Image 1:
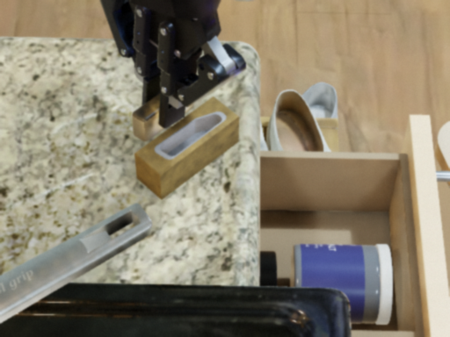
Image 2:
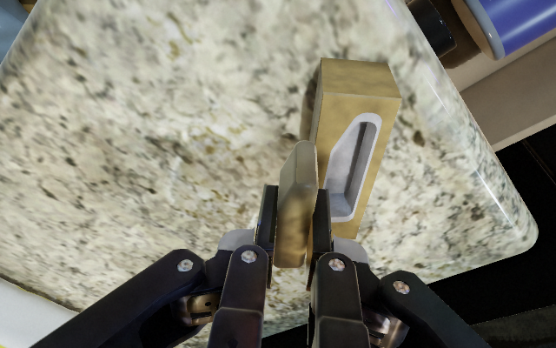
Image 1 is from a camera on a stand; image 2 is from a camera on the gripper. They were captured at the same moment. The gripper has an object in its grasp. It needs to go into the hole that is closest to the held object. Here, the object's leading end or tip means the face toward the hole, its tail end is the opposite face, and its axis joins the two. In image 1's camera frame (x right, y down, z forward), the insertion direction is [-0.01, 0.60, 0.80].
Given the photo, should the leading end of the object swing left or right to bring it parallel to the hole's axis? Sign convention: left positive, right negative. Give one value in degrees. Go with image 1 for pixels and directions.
0
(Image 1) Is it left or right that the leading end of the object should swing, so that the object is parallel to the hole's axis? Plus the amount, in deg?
0°
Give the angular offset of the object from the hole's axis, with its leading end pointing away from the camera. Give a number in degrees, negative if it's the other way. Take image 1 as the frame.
0
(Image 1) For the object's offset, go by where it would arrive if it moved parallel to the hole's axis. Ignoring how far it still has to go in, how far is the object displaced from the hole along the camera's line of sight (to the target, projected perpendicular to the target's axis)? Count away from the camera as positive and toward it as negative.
+11.8 mm
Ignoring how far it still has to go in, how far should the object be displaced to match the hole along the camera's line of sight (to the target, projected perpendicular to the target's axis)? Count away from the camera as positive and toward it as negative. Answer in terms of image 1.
-11.8 mm
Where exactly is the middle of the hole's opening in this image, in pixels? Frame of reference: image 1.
[190, 133]
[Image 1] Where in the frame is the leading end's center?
[164, 120]
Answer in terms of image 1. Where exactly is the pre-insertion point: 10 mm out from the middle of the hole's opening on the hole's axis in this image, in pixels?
[190, 124]
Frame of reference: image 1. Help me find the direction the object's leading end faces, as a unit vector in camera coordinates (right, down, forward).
[0.00, 0.59, 0.80]
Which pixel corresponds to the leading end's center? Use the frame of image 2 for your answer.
[293, 186]
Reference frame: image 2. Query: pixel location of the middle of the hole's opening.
[345, 175]
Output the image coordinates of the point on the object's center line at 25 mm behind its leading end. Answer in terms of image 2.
[291, 230]
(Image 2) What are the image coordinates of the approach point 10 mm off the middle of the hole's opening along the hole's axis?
[346, 191]
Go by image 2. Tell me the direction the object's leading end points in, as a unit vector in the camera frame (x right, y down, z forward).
[0.07, -0.66, 0.74]
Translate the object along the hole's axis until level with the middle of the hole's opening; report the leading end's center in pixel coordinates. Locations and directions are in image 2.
[293, 183]
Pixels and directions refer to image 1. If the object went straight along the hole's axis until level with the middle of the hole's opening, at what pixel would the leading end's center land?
[164, 122]
